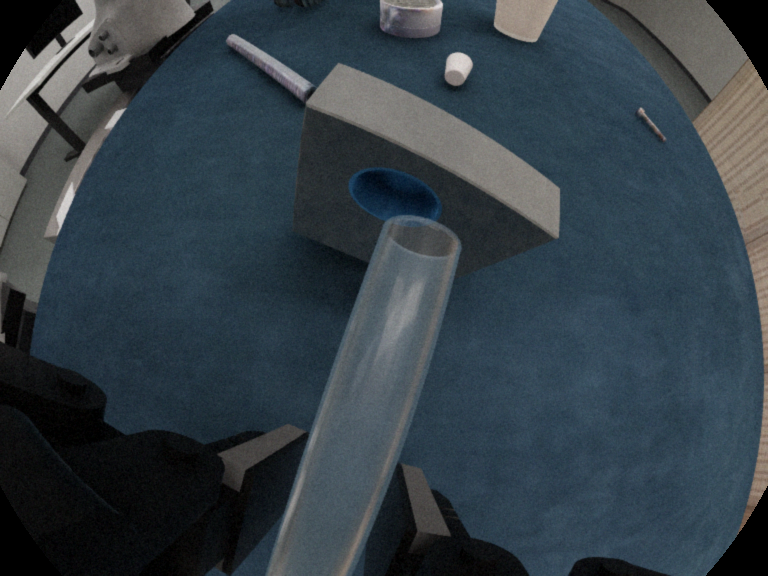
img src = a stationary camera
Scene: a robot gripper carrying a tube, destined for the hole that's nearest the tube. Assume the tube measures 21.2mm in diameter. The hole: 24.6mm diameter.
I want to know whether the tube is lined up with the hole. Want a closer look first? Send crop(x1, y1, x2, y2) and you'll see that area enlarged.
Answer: crop(250, 90, 710, 550)
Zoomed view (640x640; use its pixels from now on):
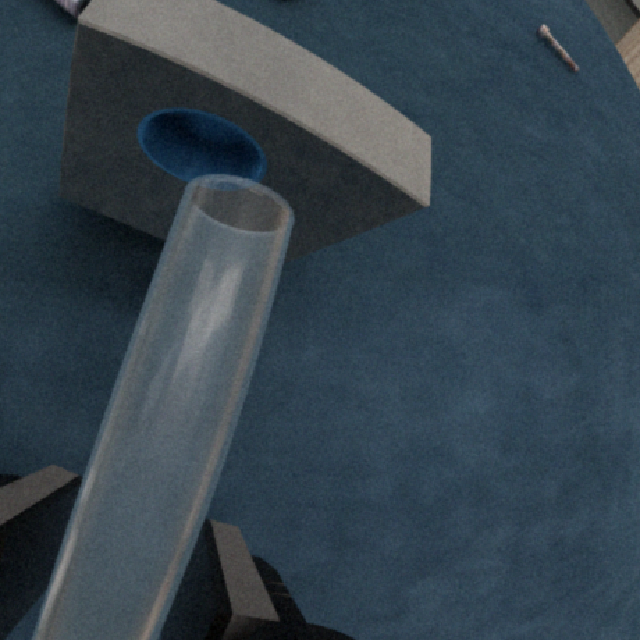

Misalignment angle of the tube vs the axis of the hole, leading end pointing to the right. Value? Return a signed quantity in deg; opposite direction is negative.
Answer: 0.3

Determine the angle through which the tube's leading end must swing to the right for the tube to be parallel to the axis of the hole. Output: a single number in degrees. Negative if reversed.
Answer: -0.3

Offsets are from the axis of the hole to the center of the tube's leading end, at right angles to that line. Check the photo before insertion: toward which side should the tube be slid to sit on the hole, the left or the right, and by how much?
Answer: The left, 10.2 mm

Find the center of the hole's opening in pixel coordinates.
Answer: (200, 153)

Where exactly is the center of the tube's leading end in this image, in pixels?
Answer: (239, 205)

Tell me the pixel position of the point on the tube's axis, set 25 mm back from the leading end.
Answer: (199, 333)

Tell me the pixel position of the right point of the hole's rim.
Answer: (259, 173)

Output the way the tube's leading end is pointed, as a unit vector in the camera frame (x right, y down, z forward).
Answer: [0.31, -0.91, 0.28]

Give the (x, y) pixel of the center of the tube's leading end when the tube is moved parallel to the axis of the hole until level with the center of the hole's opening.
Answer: (250, 167)
